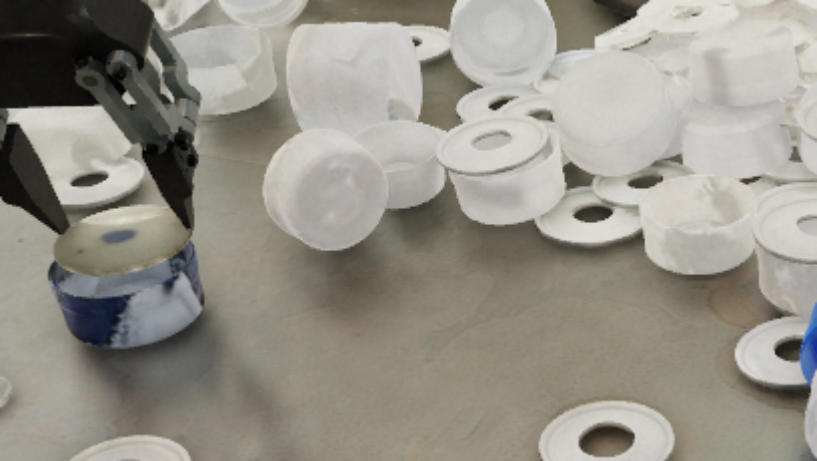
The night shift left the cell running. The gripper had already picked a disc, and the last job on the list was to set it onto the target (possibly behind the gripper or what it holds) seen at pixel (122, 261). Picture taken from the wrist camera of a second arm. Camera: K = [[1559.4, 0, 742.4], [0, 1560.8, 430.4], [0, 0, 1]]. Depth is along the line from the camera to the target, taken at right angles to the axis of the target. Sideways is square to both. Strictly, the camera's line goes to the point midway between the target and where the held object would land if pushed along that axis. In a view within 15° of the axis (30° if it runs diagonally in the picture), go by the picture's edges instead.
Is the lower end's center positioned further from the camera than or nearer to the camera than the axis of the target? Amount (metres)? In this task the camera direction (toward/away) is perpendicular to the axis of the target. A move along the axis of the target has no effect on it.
nearer, 0.0076 m
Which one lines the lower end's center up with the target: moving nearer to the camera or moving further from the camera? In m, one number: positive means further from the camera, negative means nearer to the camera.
+0.0076
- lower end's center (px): x=124, y=242
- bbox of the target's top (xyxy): [47, 226, 194, 299]
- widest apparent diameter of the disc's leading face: 141 px
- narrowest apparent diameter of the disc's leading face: 61 px
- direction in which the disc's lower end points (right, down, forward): [0.03, 0.80, 0.59]
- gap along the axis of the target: 0.0128 m
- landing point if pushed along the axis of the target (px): x=132, y=268
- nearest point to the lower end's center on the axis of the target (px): x=114, y=236
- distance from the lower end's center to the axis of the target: 0.0083 m
